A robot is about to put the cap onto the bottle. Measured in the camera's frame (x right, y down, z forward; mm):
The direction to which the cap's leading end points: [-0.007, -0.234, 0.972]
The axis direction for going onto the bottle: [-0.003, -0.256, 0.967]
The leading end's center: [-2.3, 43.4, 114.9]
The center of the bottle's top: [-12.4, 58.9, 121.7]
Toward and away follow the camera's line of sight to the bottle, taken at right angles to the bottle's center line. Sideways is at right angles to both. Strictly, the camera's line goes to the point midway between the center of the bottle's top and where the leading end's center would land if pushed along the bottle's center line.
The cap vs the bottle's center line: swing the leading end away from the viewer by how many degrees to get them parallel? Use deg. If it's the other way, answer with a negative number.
-1
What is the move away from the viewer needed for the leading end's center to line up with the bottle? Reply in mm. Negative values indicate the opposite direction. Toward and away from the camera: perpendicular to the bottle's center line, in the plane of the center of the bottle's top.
18
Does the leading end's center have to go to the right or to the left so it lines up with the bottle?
left
